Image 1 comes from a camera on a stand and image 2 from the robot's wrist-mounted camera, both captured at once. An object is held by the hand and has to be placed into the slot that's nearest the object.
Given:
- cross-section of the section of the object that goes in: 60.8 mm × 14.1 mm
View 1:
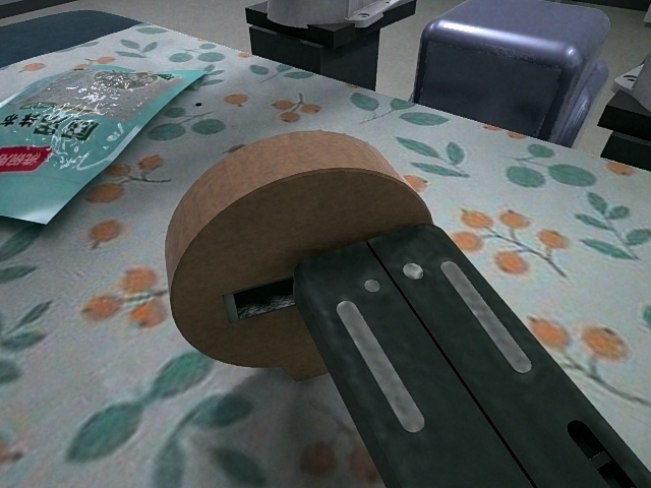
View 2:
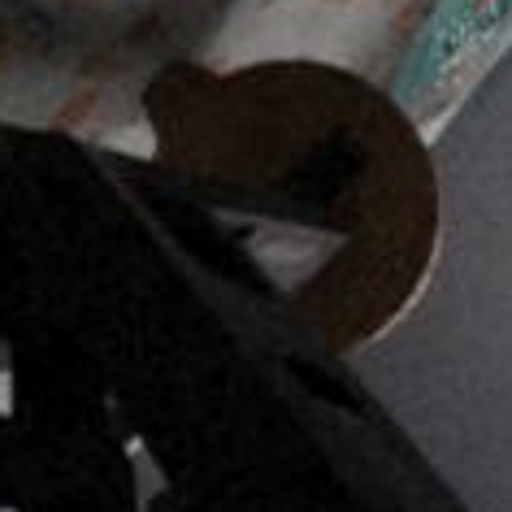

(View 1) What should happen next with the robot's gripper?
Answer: Tilt the object's rear end 3.5° to the left and 8.3° toward the viewer, pivoting on its leading end. Turn it 2.0° anticlockwise, as seen from its rear end. Move the object 23 mm to the left and 10 mm away from the viewer. Then push it straight in.
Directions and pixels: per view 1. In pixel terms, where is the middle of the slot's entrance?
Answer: (313, 286)
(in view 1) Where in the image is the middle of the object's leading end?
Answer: (362, 252)
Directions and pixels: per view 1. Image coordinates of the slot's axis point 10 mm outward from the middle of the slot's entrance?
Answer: (321, 304)
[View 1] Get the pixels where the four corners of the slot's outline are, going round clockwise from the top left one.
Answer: (232, 293), (386, 254), (383, 280), (238, 319)
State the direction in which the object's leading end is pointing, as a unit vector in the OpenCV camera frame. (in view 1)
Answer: [-0.42, -0.70, 0.58]
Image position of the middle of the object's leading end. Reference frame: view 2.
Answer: (278, 280)
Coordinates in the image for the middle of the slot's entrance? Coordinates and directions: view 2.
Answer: (285, 209)
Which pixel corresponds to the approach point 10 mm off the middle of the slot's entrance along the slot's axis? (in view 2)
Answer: (279, 207)
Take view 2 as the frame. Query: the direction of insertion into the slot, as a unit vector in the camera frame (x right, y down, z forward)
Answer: [0.42, 0.00, 0.91]
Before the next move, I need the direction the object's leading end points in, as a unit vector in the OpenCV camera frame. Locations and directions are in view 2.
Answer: [0.56, 0.01, 0.83]
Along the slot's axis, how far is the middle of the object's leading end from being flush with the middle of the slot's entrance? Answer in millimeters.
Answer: 5 mm
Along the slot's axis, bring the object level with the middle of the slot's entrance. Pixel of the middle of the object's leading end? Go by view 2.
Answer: (281, 280)
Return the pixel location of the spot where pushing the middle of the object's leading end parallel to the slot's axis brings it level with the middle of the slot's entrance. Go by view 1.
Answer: (358, 244)
